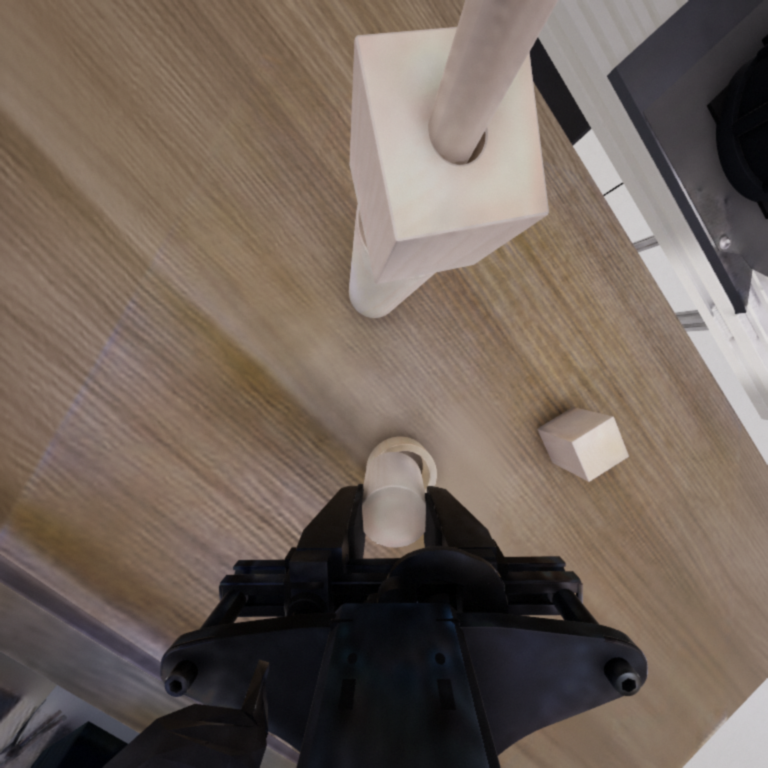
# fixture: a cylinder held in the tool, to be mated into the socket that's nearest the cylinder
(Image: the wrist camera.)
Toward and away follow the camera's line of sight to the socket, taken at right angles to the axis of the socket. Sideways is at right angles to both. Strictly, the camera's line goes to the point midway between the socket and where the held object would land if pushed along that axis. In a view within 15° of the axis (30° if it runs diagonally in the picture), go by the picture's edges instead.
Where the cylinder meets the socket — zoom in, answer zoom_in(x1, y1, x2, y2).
zoom_in(320, 410, 460, 550)
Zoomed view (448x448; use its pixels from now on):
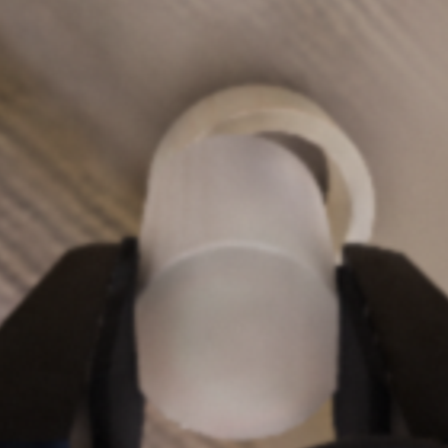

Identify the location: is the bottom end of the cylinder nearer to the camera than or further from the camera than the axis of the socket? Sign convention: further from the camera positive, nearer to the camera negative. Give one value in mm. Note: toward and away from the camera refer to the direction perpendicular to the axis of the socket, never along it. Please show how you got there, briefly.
Leading end at [234, 216], socket at [267, 217]
Gap along the axis ≈ 17.6 mm
Pushed straight in, it lands at [216, 173]
Its miss has a component of 61.7 px nearer to the camera
Scale that way ≈ 5.09 px/mm
Offset = 61.7 / 5.09 = 12.1 mm
Answer: -12.1

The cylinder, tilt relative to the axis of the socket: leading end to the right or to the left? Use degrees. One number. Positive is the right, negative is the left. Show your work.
Leading end at [234, 216]
30 mm back along its center line: [237, 341]
If it were straight, that would be at [277, 320]
The difference has a component of 45.7 px to the left
At about 7.81 px/mm, that's 45.7 / 7.81 = 5.9 mm
Its rear end leans asin(5.9 / 30) = 11° that way, so its leading end points to the right
Answer: 11

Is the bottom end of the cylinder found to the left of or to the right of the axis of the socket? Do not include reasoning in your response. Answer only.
left
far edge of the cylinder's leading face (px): [268, 290]
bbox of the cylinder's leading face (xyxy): [145, 133, 324, 296]
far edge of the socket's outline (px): [300, 291]
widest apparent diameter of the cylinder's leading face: 180 px
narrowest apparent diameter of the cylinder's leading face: 162 px
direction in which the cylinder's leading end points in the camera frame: [0.02, -0.20, 0.98]
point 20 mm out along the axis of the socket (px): [294, 272]
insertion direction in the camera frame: [-0.15, -0.11, 0.98]
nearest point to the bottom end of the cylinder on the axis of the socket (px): [290, 265]
